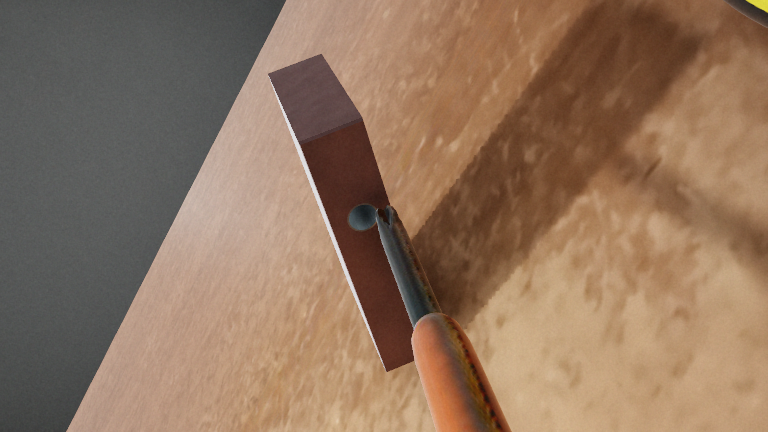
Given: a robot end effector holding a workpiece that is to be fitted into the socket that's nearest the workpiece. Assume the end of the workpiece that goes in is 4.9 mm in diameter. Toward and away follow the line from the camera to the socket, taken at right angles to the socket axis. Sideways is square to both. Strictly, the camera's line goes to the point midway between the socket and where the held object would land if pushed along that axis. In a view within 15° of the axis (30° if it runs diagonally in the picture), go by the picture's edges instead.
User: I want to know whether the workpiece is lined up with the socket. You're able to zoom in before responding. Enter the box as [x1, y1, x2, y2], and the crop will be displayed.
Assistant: [340, 130, 530, 320]
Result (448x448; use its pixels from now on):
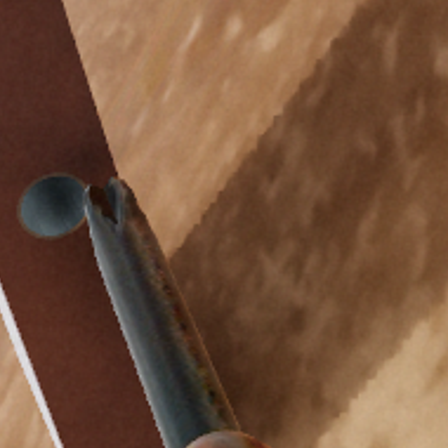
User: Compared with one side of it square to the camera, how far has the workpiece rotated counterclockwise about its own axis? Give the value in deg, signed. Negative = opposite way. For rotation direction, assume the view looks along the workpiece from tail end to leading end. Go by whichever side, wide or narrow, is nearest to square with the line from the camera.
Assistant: -3
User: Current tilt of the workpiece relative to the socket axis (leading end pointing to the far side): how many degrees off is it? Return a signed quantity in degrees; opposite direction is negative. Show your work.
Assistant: If it were straight, the workpiece would be seen about 35° from end-on
It's seen about 30° from end-on
Its tail end leans 35 - 30 = 5° to the near side, so its leading end points to the far side
Final answer: +5
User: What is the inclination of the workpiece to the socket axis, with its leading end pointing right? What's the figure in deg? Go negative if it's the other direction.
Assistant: +4
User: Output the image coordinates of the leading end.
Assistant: [104, 193]
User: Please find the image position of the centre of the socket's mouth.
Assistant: [54, 206]
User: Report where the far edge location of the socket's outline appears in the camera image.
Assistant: [68, 230]
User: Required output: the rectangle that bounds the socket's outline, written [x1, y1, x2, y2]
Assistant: [21, 176, 87, 235]
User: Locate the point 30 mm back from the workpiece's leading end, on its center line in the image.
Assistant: [191, 408]
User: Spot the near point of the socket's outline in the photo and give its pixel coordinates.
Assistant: [40, 180]
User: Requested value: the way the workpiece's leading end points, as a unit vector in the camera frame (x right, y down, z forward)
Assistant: [-0.19, -0.47, 0.86]
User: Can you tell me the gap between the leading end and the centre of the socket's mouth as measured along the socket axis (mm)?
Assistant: 2.1 mm
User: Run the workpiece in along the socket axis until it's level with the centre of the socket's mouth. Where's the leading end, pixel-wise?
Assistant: [97, 180]
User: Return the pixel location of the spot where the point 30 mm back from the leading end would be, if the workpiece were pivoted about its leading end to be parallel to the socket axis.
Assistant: [233, 422]
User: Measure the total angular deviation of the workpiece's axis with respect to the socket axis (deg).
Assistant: 6°
